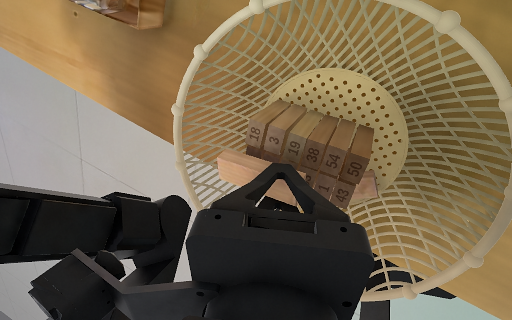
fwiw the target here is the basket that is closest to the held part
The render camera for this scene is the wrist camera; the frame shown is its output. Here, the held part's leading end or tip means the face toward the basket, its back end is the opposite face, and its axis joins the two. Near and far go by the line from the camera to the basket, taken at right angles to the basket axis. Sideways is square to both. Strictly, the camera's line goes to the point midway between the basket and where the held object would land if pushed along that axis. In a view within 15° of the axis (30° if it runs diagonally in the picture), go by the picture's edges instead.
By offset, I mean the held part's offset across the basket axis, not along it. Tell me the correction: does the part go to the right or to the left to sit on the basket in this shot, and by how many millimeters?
To the right, 29.5 millimeters
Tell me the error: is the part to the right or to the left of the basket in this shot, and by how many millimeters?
To the left, 29.5 millimeters
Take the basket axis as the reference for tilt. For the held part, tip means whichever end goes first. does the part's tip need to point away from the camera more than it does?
yes
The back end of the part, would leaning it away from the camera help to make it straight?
No
